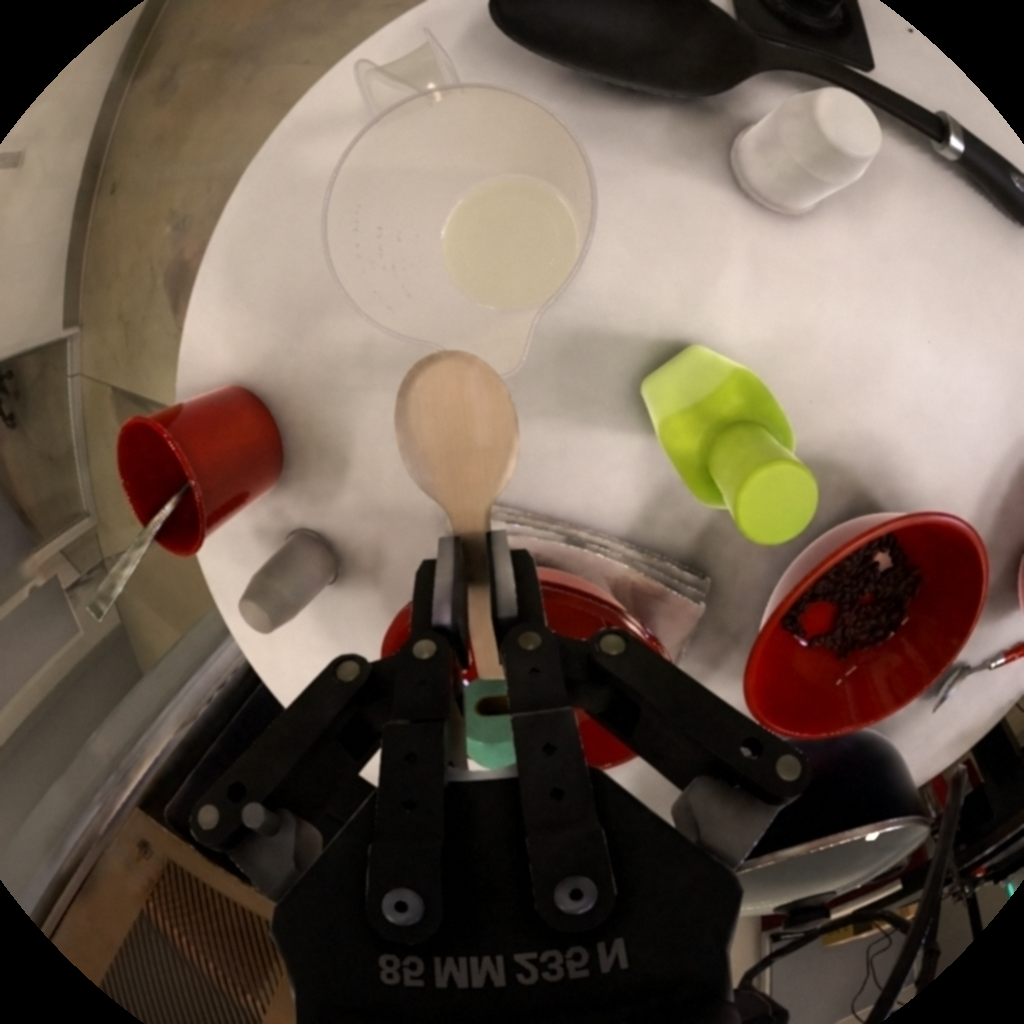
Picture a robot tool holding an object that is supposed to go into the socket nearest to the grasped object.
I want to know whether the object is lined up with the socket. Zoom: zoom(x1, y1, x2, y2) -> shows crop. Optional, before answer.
zoom(410, 550, 610, 750)
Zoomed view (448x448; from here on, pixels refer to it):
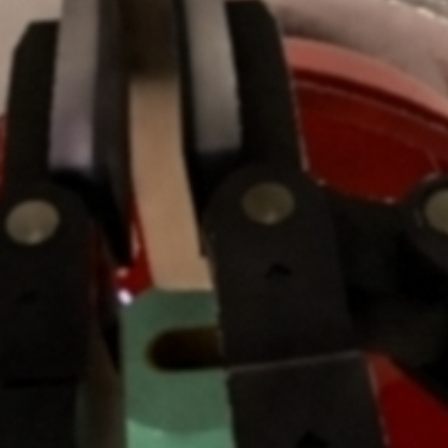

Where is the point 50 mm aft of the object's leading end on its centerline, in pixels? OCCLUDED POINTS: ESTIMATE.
(158, 94)

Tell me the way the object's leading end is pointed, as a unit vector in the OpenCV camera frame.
[0.06, 0.83, 0.55]

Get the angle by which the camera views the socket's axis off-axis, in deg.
40.0°

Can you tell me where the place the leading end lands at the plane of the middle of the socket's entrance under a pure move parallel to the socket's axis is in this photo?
(208, 352)

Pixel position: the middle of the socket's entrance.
(195, 348)

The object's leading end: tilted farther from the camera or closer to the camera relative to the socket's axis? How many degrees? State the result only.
farther, 8.9°

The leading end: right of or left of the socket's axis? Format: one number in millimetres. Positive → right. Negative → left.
2.4

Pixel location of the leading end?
(188, 282)

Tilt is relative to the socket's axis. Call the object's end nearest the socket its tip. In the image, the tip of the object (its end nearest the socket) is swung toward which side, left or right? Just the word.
left

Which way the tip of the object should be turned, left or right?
It should be turned to the right.

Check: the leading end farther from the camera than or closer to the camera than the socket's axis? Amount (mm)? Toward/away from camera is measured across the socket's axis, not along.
closer, 1.9 mm

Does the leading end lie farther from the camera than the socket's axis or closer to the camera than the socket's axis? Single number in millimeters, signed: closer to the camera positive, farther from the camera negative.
1.9

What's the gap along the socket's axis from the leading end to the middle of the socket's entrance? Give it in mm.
21.8 mm

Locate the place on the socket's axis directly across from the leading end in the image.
(174, 278)
